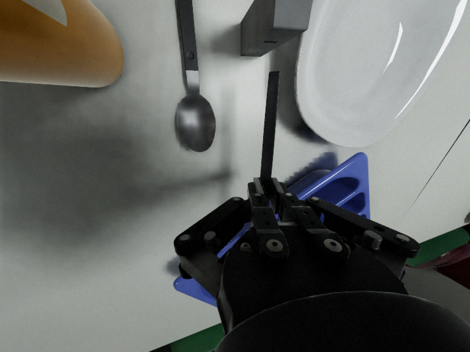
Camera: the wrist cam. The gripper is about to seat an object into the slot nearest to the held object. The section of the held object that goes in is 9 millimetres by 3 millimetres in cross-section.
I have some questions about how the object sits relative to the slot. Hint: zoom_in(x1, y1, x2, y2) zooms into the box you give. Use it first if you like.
zoom_in(220, 10, 320, 110)
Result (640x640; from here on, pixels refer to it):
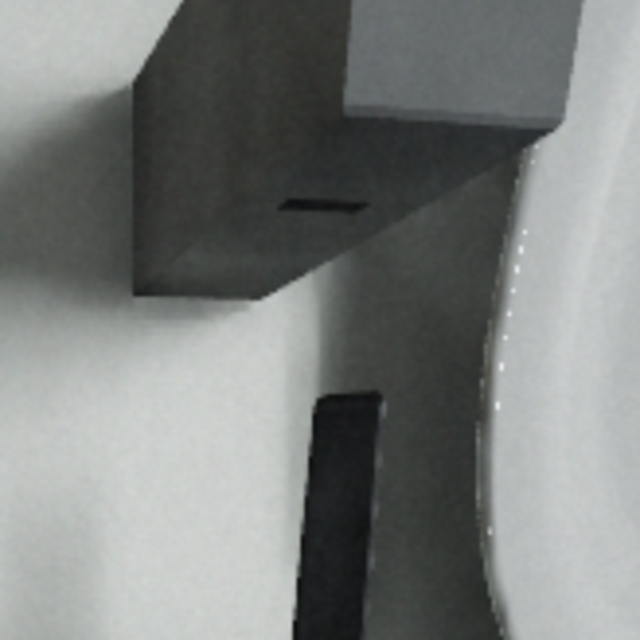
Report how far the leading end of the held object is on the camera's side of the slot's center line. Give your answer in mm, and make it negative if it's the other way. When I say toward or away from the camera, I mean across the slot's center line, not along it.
+1.8
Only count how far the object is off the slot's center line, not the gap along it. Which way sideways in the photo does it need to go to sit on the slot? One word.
left
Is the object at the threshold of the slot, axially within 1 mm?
no
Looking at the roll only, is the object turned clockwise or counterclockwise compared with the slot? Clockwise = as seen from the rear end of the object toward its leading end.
counterclockwise
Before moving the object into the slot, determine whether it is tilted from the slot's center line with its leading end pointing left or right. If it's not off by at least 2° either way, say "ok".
ok
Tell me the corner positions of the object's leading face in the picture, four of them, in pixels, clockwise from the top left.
[314, 393], [384, 388], [386, 393], [317, 397]
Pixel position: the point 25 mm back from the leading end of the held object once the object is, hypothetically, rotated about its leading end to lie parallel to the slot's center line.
[329, 615]
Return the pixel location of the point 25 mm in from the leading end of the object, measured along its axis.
[330, 616]
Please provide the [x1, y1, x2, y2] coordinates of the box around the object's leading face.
[314, 388, 386, 397]
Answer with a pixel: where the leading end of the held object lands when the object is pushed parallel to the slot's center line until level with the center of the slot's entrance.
[368, 198]
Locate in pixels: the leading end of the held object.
[350, 393]
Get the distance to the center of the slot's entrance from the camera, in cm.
15.5 cm
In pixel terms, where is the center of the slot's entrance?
[324, 206]
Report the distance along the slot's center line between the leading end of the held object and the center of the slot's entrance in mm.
18.5 mm
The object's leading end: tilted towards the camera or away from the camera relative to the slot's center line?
away
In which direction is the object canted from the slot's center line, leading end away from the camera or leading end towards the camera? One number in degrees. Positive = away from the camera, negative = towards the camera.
+4
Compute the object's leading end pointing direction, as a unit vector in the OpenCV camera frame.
[0.00, -0.91, -0.41]
